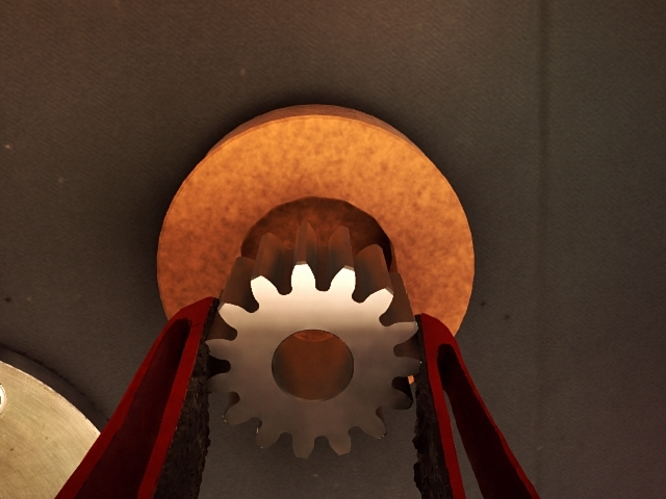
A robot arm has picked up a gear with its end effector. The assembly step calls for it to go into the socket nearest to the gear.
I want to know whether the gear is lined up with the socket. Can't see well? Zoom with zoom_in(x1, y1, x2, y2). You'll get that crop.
zoom_in(140, 109, 530, 499)
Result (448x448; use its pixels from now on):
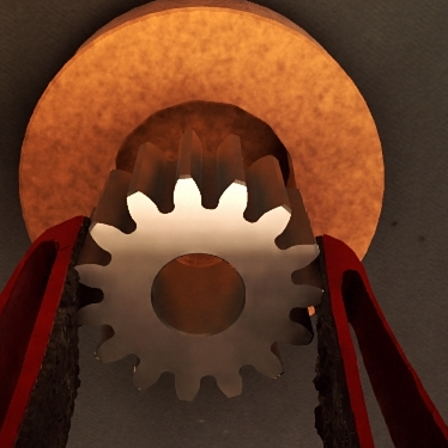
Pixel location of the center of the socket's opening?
(202, 191)
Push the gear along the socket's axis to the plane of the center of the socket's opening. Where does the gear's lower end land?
(199, 178)
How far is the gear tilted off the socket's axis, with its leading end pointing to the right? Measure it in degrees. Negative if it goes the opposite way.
+1
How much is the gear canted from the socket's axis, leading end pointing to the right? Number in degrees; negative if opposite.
+1
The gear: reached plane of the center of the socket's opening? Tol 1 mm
no
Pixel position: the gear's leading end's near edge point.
(197, 128)
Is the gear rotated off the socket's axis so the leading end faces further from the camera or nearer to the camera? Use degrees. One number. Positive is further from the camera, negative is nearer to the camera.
-1
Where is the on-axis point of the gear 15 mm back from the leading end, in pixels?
(199, 267)
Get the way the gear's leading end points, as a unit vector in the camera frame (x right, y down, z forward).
[-0.02, -0.33, 0.94]
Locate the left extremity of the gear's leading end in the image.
(91, 233)
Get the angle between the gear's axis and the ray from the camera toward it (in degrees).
24
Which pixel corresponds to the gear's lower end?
(199, 232)
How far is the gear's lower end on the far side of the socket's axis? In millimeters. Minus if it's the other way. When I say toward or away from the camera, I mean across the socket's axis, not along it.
-3.4
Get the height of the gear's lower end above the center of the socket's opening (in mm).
32.0
